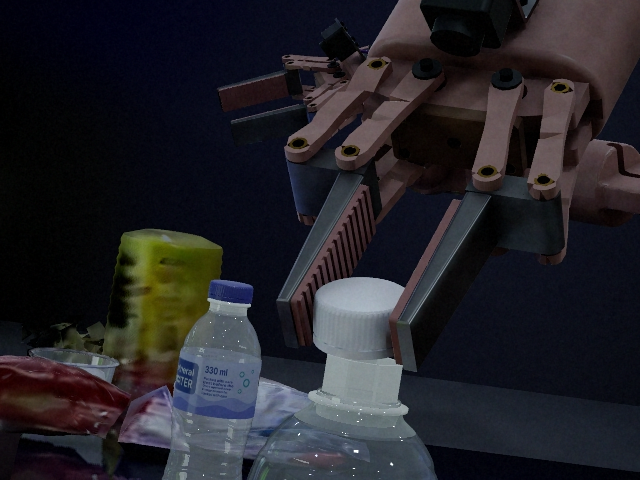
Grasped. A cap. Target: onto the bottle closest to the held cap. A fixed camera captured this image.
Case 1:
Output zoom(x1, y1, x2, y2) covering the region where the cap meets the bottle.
zoom(320, 260, 480, 420)
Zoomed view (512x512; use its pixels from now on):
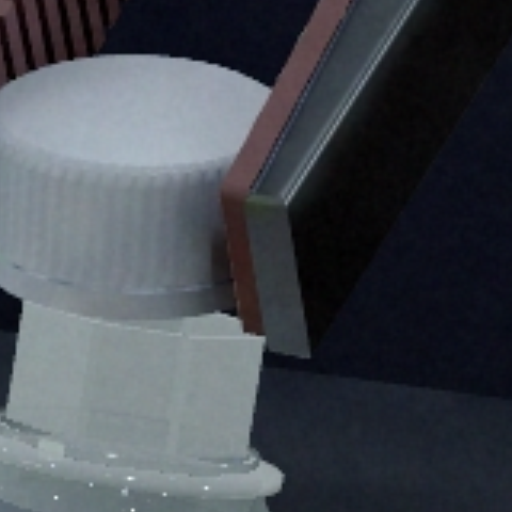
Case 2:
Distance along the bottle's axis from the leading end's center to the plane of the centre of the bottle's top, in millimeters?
6.0 mm
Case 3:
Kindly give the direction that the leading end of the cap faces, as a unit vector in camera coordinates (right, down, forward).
[-0.01, 0.93, 0.36]
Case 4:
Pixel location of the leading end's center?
x=135, y=254
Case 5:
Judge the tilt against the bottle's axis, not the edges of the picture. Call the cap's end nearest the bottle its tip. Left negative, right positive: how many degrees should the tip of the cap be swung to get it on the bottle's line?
-7°
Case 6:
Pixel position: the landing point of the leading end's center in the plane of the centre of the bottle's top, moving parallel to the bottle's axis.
x=126, y=316
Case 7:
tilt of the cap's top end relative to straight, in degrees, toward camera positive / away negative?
+17°
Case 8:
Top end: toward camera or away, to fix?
away
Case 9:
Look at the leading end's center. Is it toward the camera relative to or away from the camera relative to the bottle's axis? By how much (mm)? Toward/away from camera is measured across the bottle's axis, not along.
Unclear from this view: probably between 10.0 mm toward and 1.0 mm away. I'd look again from closer, or from another side.
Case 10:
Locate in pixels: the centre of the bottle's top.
x=144, y=314
